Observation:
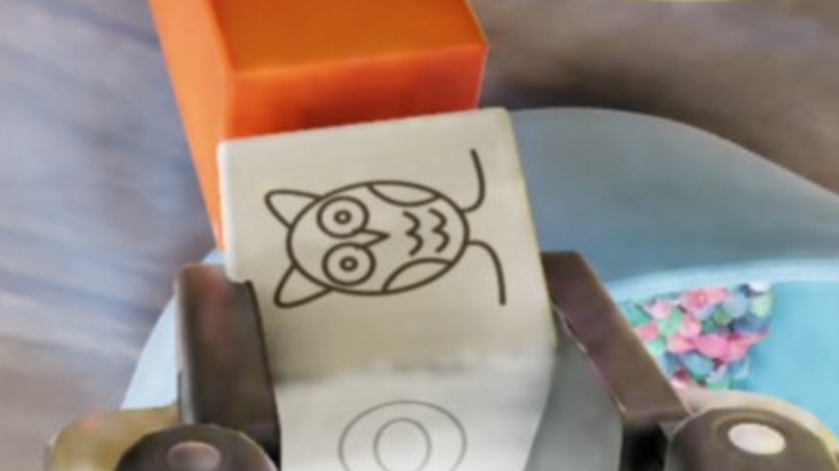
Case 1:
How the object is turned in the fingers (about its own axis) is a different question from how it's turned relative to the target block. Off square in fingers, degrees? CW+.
-9.7°
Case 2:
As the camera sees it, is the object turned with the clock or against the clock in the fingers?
against
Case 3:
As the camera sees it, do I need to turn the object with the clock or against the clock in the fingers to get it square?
with
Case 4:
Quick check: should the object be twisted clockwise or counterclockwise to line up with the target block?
clockwise
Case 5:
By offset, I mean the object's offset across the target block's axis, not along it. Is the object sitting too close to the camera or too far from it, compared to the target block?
Too far
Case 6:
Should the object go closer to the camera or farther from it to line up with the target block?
Closer
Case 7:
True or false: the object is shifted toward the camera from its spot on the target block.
False
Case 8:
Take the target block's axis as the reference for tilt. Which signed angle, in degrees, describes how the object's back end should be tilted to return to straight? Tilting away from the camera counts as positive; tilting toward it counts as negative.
-3.5°
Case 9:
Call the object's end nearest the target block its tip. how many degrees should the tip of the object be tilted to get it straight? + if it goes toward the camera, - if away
-3.5°
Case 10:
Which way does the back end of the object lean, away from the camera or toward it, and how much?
Away from the camera, 3.5 degrees.
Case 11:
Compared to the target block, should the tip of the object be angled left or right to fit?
Left.
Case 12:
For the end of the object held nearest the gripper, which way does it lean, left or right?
left
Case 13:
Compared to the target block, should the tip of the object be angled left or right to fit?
Left.
